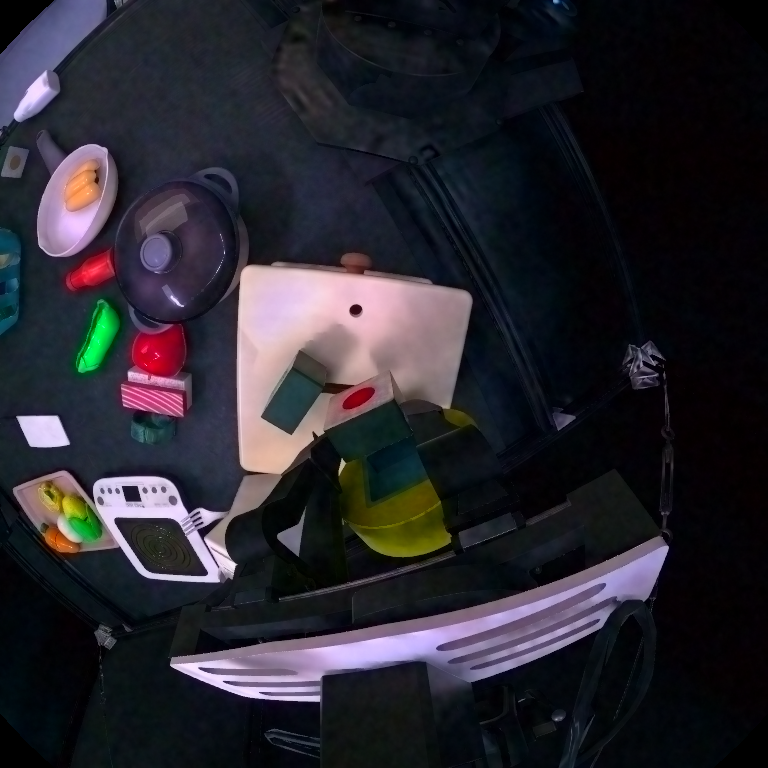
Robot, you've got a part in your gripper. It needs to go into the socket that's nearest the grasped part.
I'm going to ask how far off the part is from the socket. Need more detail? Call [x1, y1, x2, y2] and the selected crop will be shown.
[300, 350, 490, 540]
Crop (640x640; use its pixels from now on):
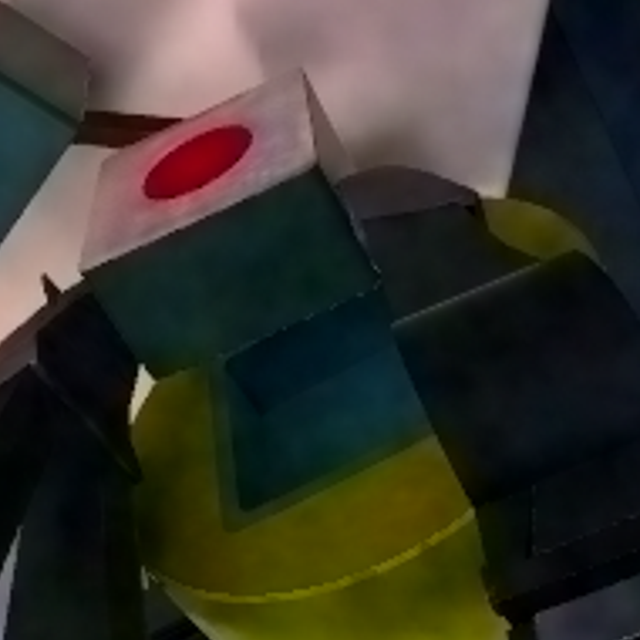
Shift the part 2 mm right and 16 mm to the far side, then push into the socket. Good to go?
No. That move goes the wrong way. Swing the part's tail end 3 degrees left, pivoting on its leading end. Roll it 4 degrees counterclockwise, as seen from its tail end. Shift the part 2 mm right and 16 mm to the near side. Then slide it straight in.
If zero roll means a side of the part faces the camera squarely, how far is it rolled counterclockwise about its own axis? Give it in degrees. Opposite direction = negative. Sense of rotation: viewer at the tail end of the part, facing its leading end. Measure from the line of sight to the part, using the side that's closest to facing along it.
-14
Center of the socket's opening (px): (343, 373)
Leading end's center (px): (261, 272)
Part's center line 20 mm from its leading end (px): (201, 169)
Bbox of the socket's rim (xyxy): [222, 248, 494, 516]
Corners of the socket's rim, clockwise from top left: (222, 360), (431, 248), (494, 386), (240, 516)
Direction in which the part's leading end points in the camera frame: [0.44, 0.82, 0.38]
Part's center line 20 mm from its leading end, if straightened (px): (194, 172)
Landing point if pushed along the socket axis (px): (303, 333)
